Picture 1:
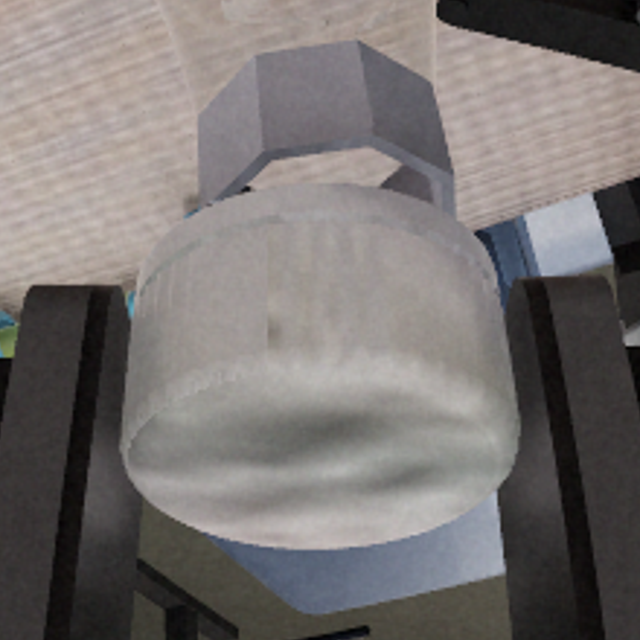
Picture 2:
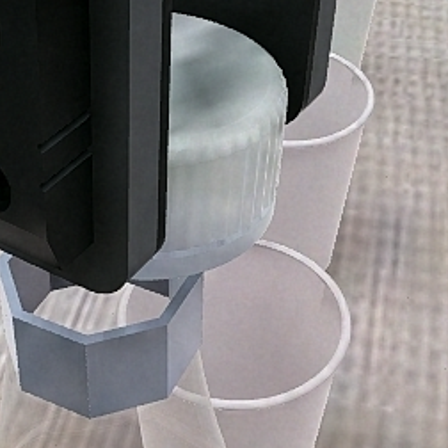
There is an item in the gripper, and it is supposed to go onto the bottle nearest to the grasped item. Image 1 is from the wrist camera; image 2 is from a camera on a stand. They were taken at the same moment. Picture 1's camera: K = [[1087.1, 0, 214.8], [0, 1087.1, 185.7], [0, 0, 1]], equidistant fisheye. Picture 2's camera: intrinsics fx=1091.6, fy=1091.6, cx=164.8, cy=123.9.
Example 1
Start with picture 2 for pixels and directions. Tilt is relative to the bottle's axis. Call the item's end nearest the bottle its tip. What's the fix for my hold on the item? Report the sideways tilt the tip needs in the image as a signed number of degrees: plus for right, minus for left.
2°

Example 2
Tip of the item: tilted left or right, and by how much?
Left by 2°

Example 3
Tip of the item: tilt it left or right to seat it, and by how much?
Right by 2°

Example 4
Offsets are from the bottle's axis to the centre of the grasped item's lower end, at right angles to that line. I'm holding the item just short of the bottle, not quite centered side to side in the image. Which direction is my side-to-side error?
Rightward.

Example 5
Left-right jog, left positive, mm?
6 mm

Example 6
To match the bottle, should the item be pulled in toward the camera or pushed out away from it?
Pushed out

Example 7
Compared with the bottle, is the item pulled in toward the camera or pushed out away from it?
Pulled in

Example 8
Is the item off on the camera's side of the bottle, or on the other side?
the camera's side

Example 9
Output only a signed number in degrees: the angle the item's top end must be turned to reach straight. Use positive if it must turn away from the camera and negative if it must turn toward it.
-3

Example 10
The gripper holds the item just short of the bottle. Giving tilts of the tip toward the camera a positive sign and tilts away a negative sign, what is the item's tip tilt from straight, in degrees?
+3°
